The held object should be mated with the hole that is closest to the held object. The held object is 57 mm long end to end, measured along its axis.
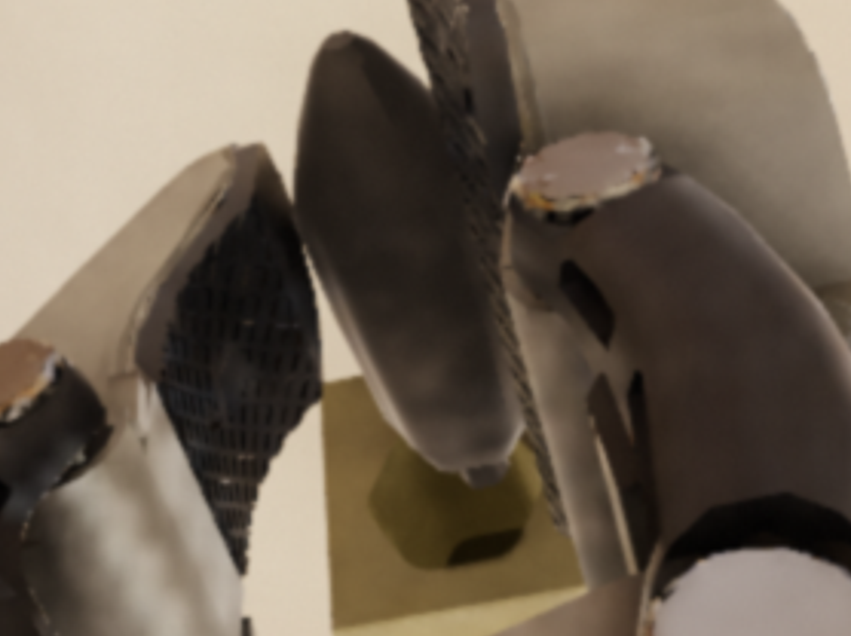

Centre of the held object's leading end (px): (485, 470)
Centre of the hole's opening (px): (454, 489)
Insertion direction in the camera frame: [0.30, 0.59, 0.75]
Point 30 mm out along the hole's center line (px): (387, 346)
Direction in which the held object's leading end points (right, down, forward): [0.30, 0.74, 0.60]
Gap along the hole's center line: 5.6 mm
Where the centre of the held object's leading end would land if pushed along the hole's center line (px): (495, 493)
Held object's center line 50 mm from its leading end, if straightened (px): (362, 181)
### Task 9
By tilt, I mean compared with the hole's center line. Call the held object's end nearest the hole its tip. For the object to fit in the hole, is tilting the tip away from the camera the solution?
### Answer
Yes
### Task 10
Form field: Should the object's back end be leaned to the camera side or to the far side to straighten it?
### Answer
The back end should be leaned 11° to the camera side.
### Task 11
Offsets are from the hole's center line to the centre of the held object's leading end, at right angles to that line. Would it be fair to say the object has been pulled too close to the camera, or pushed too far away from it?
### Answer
pulled
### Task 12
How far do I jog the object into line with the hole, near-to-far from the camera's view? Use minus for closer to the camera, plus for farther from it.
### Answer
+2.8 mm
